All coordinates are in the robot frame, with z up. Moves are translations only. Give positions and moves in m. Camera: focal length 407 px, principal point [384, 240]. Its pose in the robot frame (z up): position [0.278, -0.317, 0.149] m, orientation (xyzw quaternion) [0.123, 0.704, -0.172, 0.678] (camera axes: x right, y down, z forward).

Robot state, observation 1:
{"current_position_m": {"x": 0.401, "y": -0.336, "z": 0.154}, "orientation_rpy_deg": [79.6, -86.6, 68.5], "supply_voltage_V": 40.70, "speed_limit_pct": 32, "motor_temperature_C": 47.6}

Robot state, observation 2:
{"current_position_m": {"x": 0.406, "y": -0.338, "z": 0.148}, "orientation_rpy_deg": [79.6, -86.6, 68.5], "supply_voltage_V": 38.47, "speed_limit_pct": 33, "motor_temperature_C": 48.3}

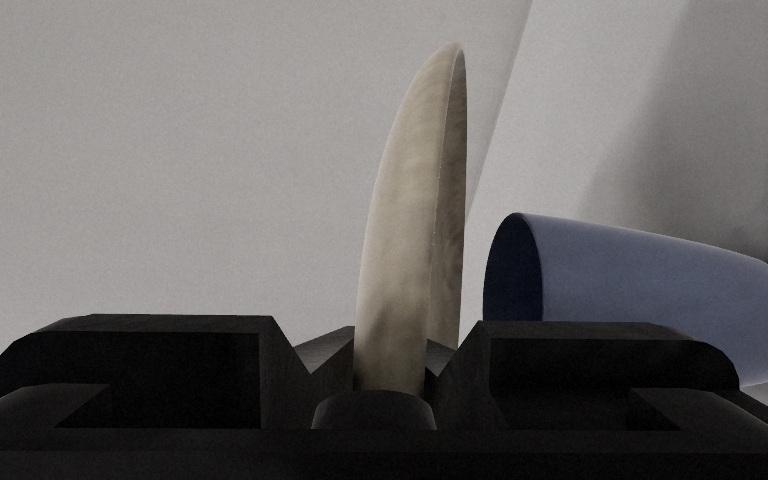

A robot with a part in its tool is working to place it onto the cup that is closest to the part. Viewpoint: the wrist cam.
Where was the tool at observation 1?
{"x": 0.401, "y": -0.336, "z": 0.154}
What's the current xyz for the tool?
{"x": 0.406, "y": -0.338, "z": 0.148}
